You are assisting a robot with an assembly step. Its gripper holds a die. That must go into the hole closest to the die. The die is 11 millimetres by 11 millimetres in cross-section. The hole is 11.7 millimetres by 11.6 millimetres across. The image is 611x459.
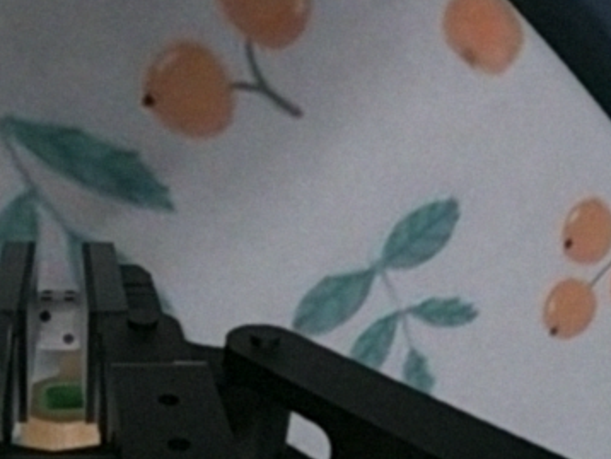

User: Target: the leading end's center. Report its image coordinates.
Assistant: (58, 343)
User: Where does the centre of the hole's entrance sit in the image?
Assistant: (70, 396)
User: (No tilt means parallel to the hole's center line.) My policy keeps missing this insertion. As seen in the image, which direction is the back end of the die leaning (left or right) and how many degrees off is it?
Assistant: Right, 5 degrees
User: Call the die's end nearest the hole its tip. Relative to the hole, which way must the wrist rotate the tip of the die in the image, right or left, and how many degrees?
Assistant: Right, 5 degrees
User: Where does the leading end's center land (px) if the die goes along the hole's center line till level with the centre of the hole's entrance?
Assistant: (63, 407)
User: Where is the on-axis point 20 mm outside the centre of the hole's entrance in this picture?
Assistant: (64, 317)
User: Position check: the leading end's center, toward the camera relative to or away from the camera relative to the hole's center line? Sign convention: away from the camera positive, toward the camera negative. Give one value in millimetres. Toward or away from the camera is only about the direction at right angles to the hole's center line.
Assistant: -4.7
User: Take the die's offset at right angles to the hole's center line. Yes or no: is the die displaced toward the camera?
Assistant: Yes
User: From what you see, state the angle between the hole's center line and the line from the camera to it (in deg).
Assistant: 62°
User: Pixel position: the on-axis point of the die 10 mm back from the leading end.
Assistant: (58, 299)
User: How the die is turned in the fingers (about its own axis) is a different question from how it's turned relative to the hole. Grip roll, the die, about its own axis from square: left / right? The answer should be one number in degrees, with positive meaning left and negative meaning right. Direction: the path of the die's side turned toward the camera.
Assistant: +2
